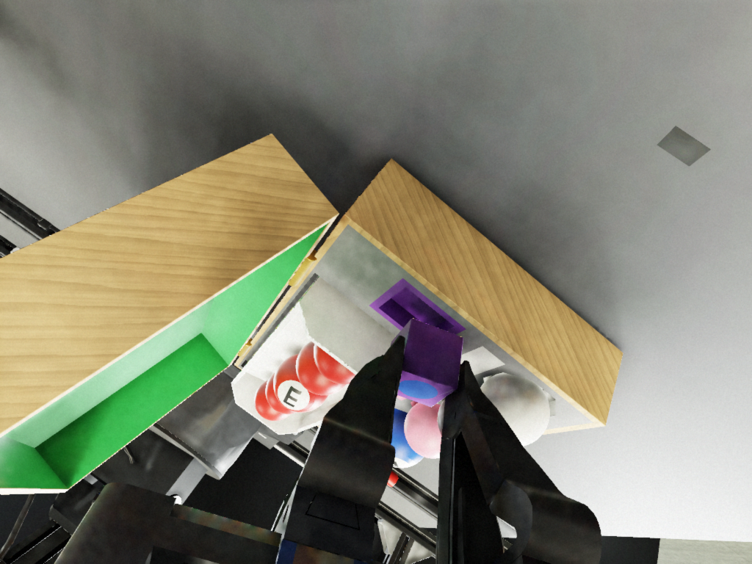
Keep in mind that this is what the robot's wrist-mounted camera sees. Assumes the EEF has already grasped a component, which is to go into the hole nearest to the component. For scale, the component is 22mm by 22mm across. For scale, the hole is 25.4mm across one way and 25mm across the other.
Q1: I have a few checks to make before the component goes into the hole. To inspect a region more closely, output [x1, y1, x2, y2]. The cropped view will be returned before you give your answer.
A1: [330, 220, 570, 460]
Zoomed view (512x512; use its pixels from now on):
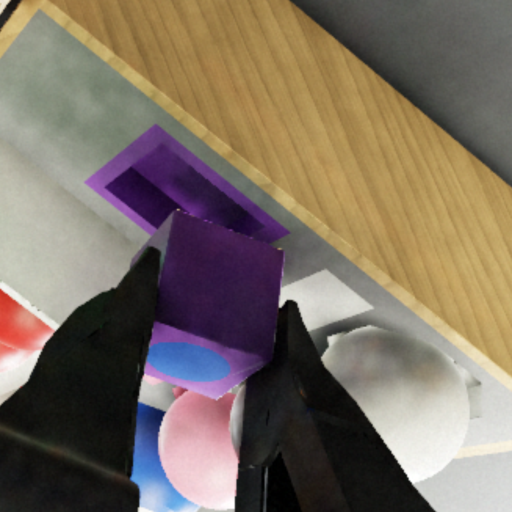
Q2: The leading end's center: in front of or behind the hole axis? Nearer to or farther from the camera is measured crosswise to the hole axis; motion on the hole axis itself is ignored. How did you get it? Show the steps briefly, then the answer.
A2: Leading end at (206, 253), hole at (181, 206)
Gap along the axis ≈ 7.8 mm
Pushed straight in, it lands at (222, 222)
Its miss has a component of 6.1 px toward the viewer
Scale that way ≈ 2.78 px/mm
Offset = 6.1 / 2.78 = 2.2 mm
So: in front
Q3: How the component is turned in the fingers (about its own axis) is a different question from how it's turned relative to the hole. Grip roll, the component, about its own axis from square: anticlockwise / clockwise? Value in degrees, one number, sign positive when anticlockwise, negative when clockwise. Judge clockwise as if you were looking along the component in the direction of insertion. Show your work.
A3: Across its leading end, its midline runs from (152, 233) to (259, 273)
Square in the fingers, that would run from (151, 234) to (260, 273)
So it's rolled about 2° clockwise
So: -2
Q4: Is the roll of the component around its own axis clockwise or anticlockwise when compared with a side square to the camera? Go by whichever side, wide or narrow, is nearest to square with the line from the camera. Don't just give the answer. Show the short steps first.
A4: Across its leading end, its midline runs from (152, 233) to (259, 273)
Square to the camera, that would run from (147, 242) to (265, 264)
So it's rolled about 20° clockwise
So: clockwise
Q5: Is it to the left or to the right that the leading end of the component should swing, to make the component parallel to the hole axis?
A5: right
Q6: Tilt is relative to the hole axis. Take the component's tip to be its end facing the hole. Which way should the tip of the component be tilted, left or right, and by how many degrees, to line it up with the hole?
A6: Right, 16 degrees
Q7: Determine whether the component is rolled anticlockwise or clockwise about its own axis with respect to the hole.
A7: anticlockwise
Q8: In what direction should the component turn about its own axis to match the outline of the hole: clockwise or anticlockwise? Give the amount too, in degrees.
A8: clockwise, 9 degrees
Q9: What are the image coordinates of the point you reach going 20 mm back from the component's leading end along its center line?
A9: (189, 351)
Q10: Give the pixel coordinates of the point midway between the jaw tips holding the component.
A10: (188, 317)
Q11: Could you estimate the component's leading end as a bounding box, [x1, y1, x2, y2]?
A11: [131, 206, 287, 296]
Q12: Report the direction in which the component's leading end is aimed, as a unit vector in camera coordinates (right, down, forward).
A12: [0.21, -0.78, 0.59]
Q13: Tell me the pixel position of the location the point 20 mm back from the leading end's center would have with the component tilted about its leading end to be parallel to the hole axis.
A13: (158, 340)
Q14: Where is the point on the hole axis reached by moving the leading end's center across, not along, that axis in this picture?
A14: (164, 236)
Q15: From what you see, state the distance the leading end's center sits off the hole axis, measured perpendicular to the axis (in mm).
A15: 8.7 mm
